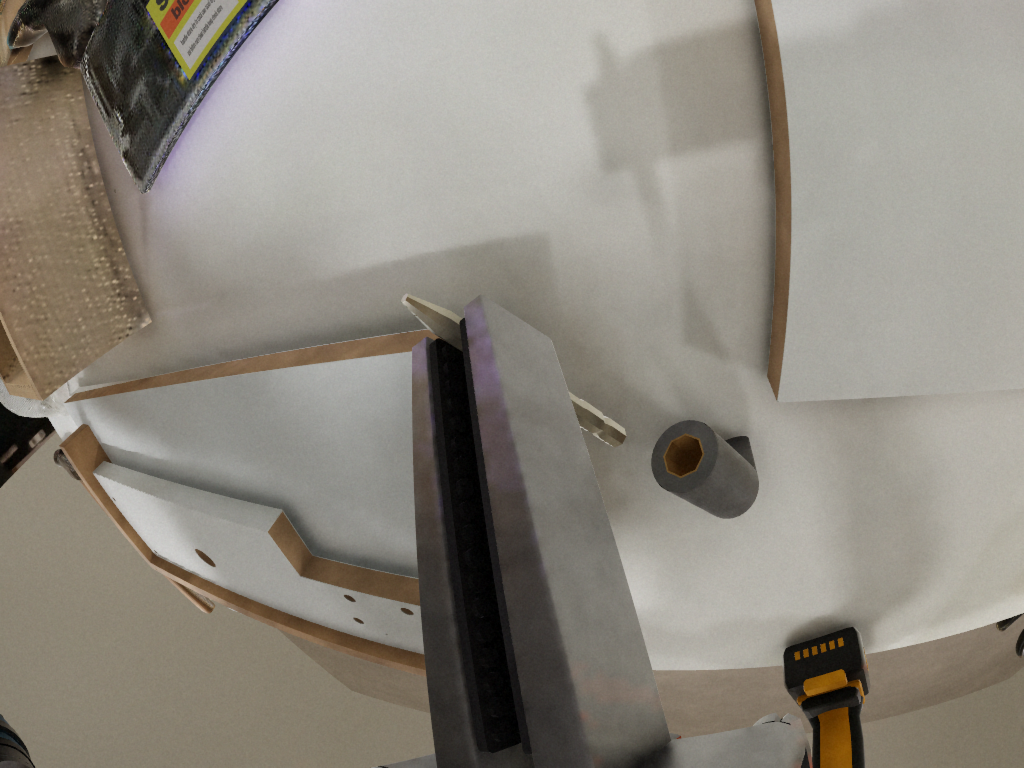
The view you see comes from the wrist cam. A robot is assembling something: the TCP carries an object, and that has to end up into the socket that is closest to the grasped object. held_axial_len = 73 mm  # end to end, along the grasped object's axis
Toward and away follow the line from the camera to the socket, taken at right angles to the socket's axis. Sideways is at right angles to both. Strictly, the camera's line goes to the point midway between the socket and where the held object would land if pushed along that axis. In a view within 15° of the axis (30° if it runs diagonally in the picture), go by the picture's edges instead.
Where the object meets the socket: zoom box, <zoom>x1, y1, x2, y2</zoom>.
<zoom>530, 350, 720, 540</zoom>
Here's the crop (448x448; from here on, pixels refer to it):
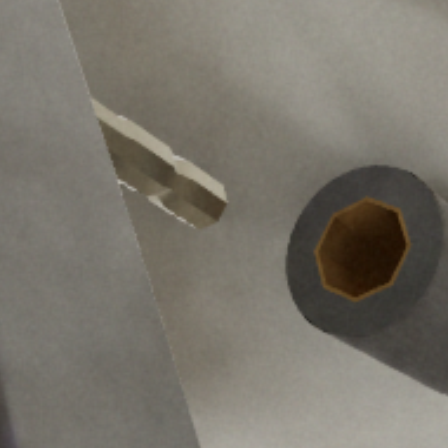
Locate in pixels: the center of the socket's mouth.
(361, 248)
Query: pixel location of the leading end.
(204, 204)
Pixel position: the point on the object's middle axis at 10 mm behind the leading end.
(159, 174)
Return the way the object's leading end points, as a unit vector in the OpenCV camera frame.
[0.67, 0.41, 0.62]
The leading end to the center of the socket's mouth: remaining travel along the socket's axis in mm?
14 mm
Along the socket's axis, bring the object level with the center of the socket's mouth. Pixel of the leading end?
(266, 241)
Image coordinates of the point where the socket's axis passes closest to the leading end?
(304, 209)
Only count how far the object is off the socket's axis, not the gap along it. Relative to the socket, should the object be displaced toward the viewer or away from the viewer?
Toward the viewer
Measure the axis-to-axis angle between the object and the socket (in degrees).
4
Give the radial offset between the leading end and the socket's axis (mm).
14
